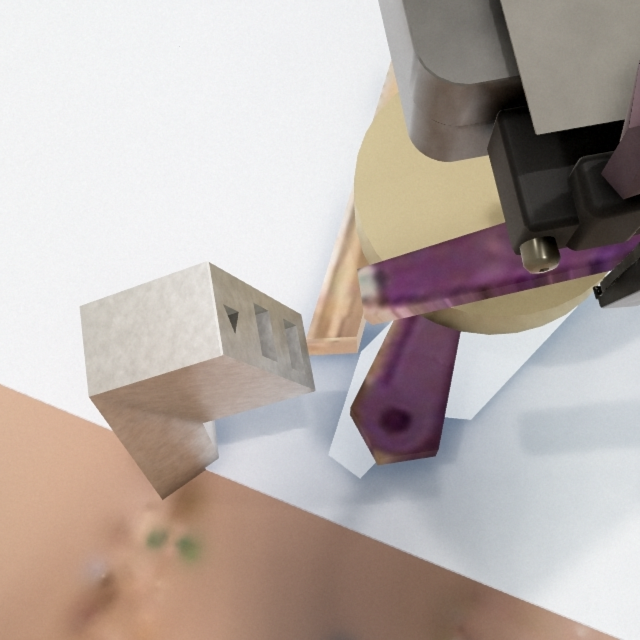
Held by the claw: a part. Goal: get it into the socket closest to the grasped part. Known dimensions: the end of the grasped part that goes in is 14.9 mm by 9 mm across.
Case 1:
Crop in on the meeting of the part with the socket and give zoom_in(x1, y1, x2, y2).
zoom_in(180, 140, 550, 510)
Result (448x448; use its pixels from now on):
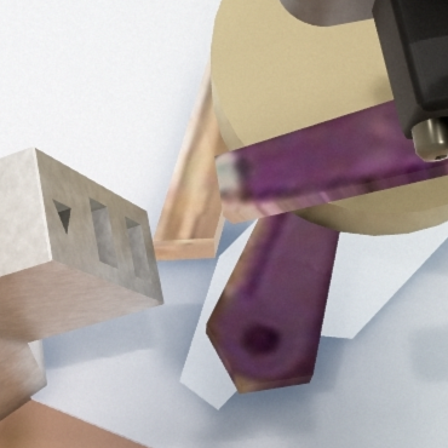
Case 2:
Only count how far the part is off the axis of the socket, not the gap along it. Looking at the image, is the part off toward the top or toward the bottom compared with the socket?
It's off toward the top of the image.
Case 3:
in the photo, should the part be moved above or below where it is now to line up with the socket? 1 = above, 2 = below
2
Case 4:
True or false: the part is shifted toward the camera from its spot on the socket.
True
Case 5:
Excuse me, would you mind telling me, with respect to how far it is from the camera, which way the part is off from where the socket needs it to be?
Too near the camera
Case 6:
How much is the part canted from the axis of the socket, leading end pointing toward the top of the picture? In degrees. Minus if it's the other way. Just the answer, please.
+2
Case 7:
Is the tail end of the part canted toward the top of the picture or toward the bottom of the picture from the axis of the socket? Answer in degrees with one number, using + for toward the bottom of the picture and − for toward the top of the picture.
+2
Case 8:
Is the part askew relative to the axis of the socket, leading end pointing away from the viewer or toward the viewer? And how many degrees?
toward, 5 degrees
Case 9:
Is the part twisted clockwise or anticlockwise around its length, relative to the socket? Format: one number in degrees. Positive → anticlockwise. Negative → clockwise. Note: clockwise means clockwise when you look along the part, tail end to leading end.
+3
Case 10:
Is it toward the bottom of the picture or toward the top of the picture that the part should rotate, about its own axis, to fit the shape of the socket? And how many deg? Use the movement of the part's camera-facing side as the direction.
up, 3 degrees
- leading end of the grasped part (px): [222, 191]
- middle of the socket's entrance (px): [103, 233]
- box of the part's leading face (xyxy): [210, 157, 233, 224]
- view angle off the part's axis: 79 degrees
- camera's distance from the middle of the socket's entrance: 24.2 cm
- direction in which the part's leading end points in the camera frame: [-0.94, 0.25, 0.24]
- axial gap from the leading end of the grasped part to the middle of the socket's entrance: 30.9 mm
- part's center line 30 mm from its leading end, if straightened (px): [351, 150]
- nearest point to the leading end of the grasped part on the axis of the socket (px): [225, 194]
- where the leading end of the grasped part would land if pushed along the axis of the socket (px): [99, 229]
